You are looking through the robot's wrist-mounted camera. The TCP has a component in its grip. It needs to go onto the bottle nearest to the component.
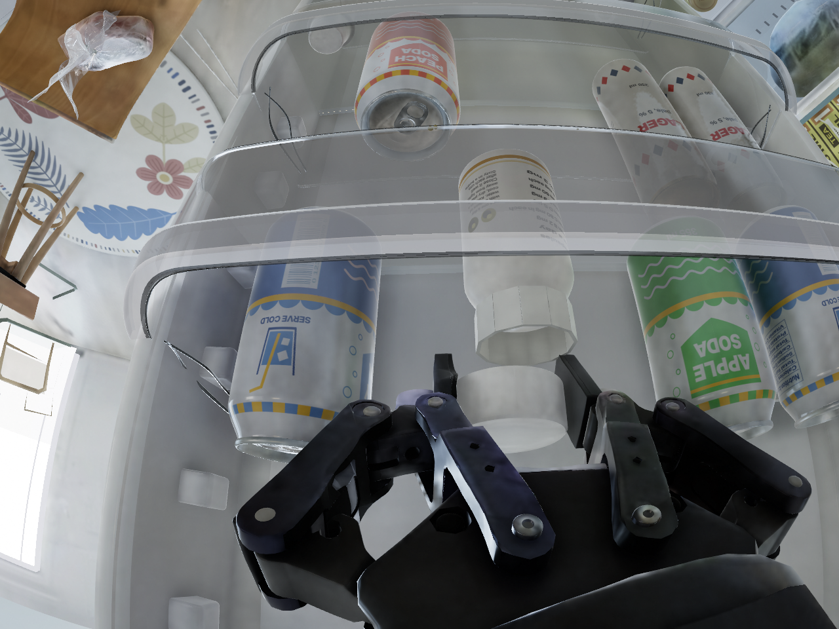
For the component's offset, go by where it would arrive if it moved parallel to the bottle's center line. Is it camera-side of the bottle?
No.
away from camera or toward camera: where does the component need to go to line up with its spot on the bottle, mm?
toward camera, 11 mm
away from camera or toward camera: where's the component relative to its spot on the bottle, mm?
away from camera, 11 mm
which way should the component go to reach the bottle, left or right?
right
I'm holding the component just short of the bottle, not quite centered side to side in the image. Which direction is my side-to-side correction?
Rightward.
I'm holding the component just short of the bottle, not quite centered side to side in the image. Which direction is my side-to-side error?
Leftward.
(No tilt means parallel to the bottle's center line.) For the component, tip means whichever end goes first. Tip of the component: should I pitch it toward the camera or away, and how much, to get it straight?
Toward, 6°
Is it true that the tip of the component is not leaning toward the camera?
Yes
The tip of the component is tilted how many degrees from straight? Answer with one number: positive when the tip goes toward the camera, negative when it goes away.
-6°
